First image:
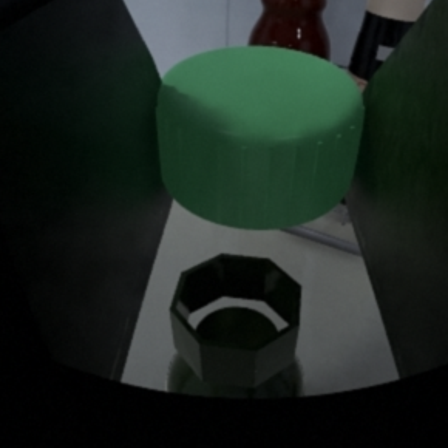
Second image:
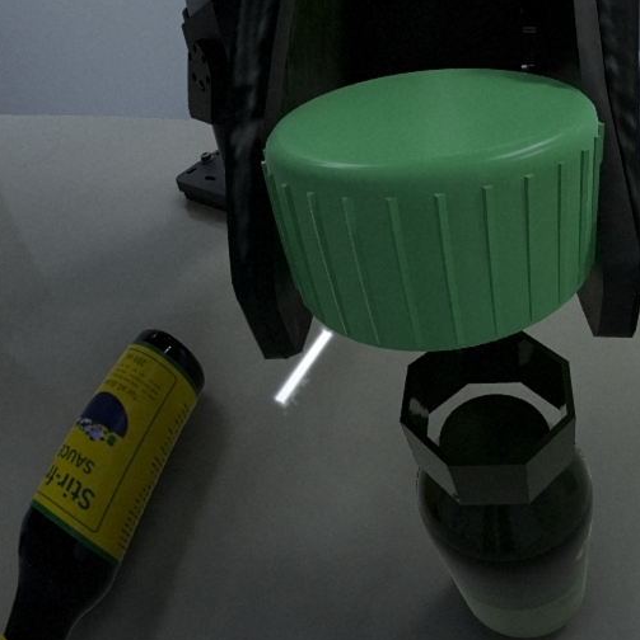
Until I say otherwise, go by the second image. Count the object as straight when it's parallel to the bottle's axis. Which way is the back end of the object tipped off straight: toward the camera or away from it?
The back end is tipped away from the camera.

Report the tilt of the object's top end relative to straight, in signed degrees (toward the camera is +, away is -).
-4°

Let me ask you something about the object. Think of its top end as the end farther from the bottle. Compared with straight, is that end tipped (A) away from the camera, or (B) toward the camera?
A

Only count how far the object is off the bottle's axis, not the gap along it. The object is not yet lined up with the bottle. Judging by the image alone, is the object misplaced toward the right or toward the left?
Toward the left

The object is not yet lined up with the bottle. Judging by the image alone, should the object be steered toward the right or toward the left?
Toward the right

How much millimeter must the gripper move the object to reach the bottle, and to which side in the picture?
3.0 mm to the right

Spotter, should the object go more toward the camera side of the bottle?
No
